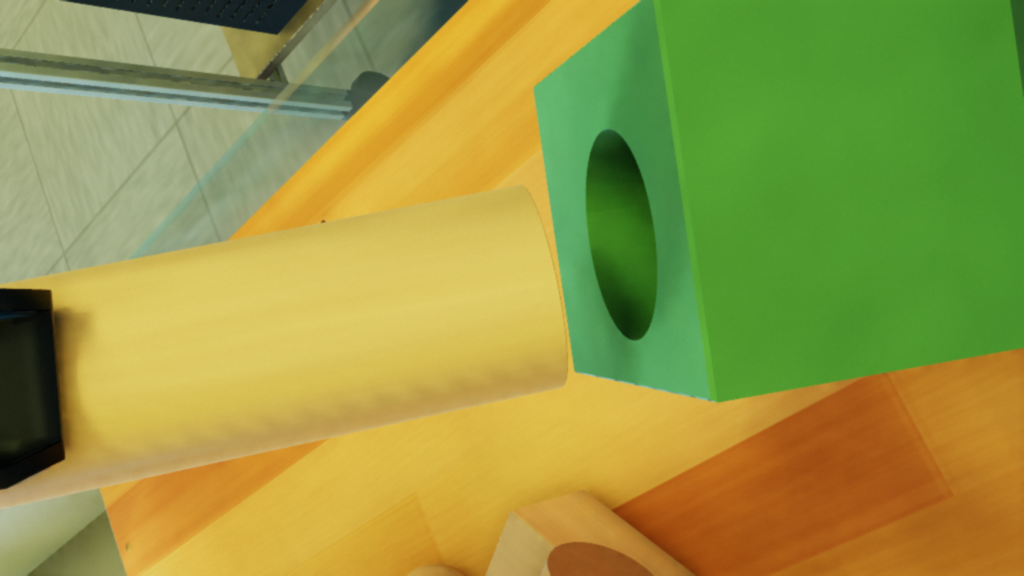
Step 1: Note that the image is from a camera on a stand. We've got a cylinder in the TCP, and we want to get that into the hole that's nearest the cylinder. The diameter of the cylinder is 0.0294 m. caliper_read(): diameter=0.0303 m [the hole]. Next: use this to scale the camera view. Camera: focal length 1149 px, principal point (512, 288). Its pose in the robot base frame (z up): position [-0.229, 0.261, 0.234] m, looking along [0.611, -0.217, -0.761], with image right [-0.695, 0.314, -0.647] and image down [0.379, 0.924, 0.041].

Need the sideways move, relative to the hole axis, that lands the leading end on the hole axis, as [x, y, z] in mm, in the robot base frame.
[-3.3, -4.7, 1.8]
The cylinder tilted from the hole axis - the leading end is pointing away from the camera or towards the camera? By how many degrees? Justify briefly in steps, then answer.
Leading end at (540, 286)
50 mm back along its center line: (186, 358)
If it were straight, that would be at (179, 340)
The difference has a component of 2.2 px away from the camera
At about 0.57 px/mm, that's 2.2 / 0.57 = 3.9 mm
Its tail end leans asin(3.9 / 50) = 4° that way, so its leading end points towards the camera
=> Towards, 4 deg
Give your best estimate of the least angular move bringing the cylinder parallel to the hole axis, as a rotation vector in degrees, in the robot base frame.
[1, -5, -2]
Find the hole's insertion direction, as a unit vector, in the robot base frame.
[-0.60, 0.12, -0.79]
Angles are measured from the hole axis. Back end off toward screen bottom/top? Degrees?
Toward screen bottom, 3°
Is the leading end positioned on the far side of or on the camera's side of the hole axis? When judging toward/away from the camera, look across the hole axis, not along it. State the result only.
Far side
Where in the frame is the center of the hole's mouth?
(618, 235)
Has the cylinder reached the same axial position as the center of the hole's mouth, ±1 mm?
No
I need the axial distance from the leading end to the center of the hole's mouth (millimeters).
11.9 mm
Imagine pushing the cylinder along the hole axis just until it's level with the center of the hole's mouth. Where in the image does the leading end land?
(619, 274)
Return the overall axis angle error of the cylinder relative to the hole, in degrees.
5 deg
